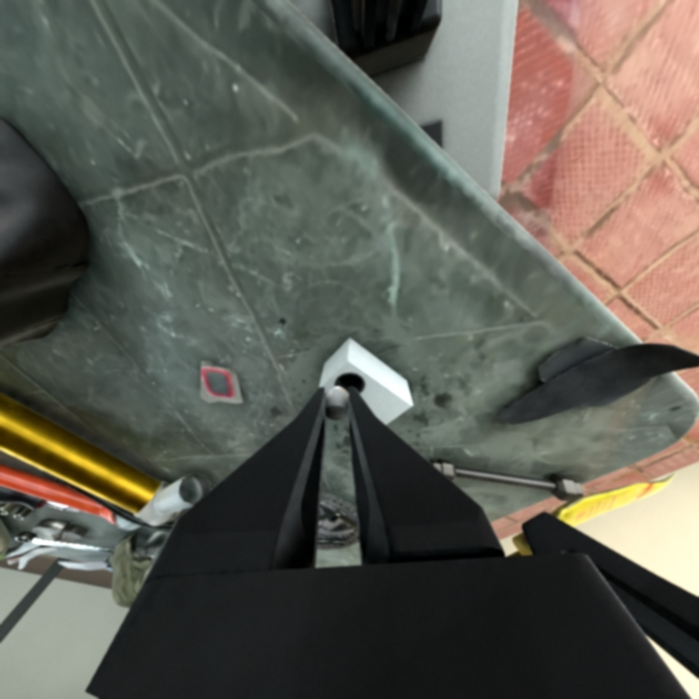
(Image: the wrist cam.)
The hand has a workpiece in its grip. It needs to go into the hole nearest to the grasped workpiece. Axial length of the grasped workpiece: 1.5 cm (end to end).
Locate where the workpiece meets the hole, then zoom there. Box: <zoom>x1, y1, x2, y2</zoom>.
<zoom>280, 340, 380, 440</zoom>
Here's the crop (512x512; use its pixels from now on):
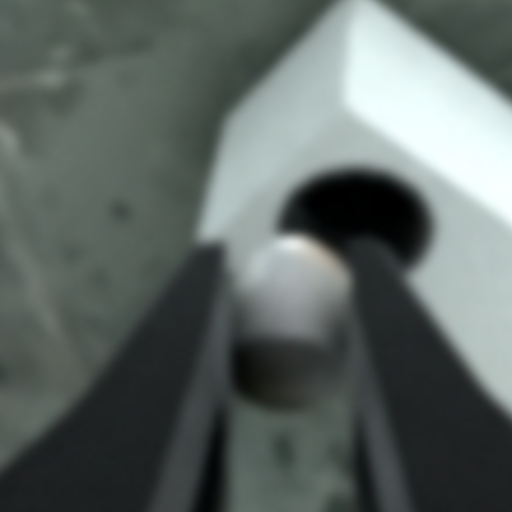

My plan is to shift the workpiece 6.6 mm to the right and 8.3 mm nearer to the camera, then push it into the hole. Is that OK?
No. That move goes the wrong way. Shift the workpiece 6.6 mm to the right and 8.3 mm further from the camera. Then slide it straight in.
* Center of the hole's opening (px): (355, 229)
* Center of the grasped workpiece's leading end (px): (293, 265)
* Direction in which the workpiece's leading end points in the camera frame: [0.04, -0.54, 0.84]

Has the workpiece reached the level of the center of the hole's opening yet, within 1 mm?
No
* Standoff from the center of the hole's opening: 16.4 mm
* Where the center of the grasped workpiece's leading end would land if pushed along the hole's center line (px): (306, 170)
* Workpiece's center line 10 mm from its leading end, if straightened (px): (284, 334)
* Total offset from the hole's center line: 10.5 mm
